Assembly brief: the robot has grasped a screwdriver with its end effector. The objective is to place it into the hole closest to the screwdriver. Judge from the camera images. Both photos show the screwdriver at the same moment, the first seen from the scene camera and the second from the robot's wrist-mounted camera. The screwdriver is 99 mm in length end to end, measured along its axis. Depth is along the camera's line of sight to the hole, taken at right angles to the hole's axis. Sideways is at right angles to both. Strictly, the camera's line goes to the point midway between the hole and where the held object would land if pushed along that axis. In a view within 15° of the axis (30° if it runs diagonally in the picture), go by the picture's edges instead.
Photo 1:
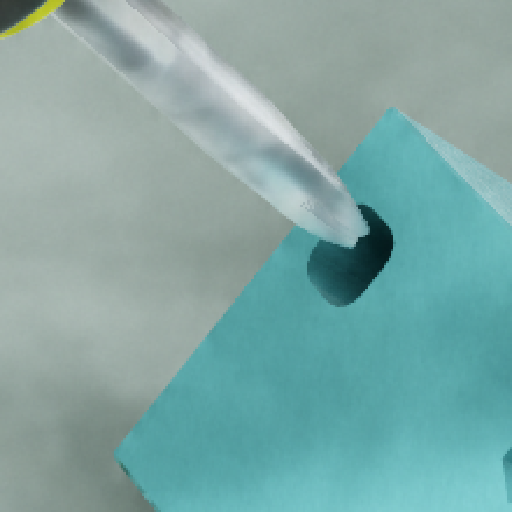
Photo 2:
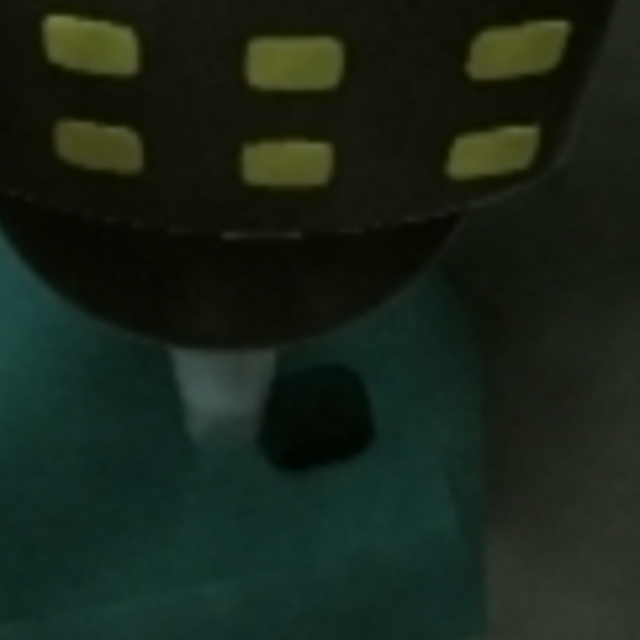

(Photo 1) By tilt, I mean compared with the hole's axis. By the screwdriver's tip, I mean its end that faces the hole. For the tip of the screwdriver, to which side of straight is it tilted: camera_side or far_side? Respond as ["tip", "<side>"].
["tip", "camera_side"]
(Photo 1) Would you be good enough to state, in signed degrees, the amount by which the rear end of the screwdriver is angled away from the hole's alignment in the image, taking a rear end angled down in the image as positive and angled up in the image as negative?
-9°
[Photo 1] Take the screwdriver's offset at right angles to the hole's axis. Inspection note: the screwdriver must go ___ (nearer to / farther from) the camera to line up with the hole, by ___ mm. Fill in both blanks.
Farther from, 6.0 mm
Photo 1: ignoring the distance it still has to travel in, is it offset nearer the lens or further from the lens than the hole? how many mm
nearer the lens, 6.0 mm
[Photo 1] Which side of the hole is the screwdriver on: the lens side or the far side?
the lens side
